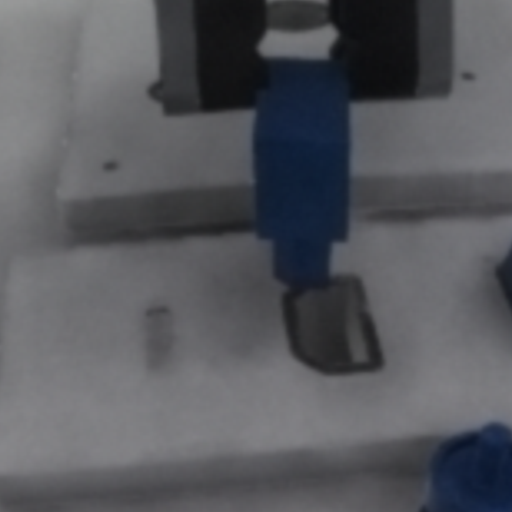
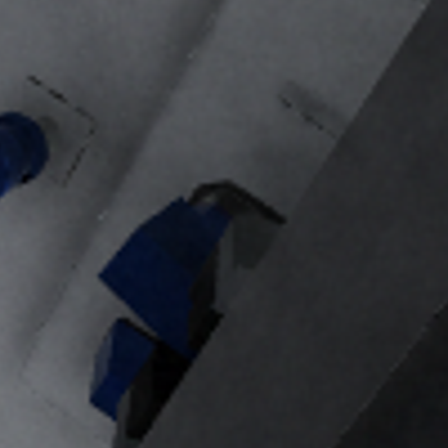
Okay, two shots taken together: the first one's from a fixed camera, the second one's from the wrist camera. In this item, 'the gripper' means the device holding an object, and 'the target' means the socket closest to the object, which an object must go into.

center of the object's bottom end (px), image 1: (301, 249)
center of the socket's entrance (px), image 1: (329, 321)
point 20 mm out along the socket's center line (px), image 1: (334, 224)
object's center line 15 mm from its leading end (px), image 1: (304, 169)
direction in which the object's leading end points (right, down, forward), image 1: [-0.03, 0.64, 0.77]
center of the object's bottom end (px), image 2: (231, 242)
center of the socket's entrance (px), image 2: (242, 230)
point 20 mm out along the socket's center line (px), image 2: (204, 270)
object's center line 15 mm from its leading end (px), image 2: (196, 273)
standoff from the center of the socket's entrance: 15 mm
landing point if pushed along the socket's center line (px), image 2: (258, 214)
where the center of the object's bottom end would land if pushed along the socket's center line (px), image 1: (299, 321)

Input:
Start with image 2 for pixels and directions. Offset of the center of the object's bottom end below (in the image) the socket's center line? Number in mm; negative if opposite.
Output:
-4

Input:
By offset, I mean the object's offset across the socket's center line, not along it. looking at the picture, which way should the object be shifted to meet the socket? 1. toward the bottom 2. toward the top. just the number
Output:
1

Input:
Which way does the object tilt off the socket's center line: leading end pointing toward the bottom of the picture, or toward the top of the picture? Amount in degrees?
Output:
0°

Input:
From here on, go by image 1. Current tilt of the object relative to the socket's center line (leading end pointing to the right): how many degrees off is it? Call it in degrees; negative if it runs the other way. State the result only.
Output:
-1
